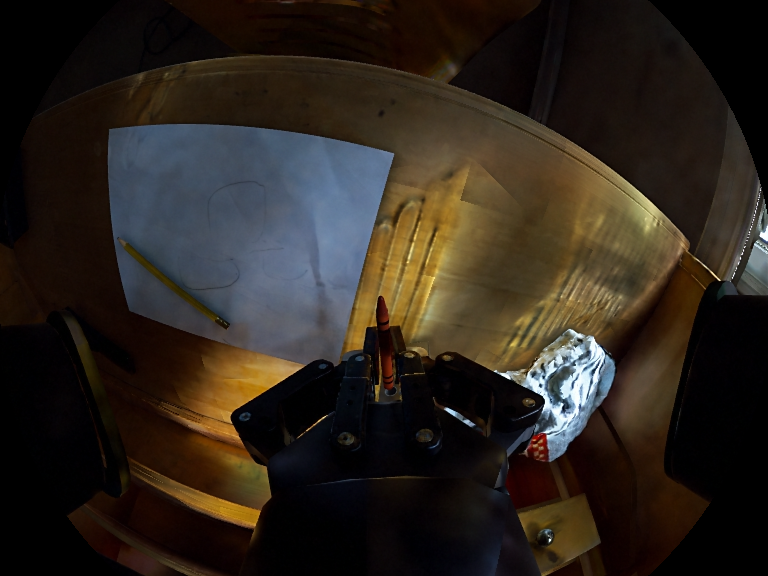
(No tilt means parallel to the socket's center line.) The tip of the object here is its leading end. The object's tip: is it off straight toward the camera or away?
Away, by 3°.

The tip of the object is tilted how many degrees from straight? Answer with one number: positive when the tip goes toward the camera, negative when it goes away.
-3°

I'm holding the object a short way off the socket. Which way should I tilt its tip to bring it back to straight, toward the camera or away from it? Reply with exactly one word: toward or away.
toward

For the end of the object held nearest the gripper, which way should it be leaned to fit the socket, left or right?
left

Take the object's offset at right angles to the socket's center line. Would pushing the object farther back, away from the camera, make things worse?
No

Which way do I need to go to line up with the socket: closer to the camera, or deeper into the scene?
Deeper into the scene.

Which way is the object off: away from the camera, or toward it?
toward
